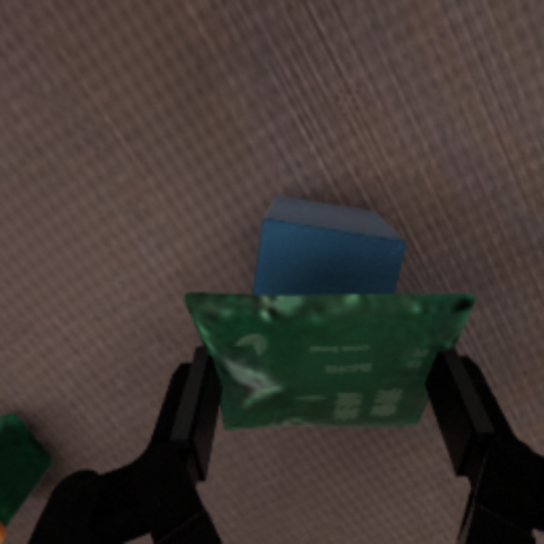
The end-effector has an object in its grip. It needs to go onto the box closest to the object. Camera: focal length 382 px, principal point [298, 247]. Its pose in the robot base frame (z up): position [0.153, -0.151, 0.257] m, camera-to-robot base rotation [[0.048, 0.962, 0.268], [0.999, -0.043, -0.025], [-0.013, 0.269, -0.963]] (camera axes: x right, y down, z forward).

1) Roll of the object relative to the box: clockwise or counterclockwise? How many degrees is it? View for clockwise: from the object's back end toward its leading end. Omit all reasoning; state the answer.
8° counterclockwise
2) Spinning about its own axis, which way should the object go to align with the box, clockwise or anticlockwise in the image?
It should go clockwise.
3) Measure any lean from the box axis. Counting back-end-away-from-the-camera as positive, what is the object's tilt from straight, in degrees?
28 degrees
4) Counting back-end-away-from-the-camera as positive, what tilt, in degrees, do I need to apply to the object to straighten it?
-28 degrees
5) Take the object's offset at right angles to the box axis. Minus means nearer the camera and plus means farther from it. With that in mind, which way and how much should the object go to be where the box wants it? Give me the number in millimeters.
-4.0 mm
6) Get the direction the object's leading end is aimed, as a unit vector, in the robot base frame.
[-0.47, -0.01, -0.88]
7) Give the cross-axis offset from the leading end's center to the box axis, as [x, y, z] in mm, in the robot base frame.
[-4.0, 0.1, 0.0]
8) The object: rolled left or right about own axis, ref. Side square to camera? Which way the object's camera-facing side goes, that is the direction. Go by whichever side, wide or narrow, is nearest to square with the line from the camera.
right
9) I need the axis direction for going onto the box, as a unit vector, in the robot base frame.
[0.00, 0.00, -1.00]
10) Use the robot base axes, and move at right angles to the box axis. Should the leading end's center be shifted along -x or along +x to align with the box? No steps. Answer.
-x
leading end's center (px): [325, 368]
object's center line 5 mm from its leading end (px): [326, 381]
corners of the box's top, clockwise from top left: [262, 218], [407, 241], [372, 388], [242, 369]
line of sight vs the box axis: 25°
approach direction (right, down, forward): [0.01, -0.27, 0.96]
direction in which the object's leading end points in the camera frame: [-0.02, -0.69, 0.72]
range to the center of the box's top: 19.1 cm
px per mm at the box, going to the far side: 1.9
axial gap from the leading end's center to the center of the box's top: 45.3 mm
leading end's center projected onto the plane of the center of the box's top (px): [320, 316]
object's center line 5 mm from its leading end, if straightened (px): [326, 376]
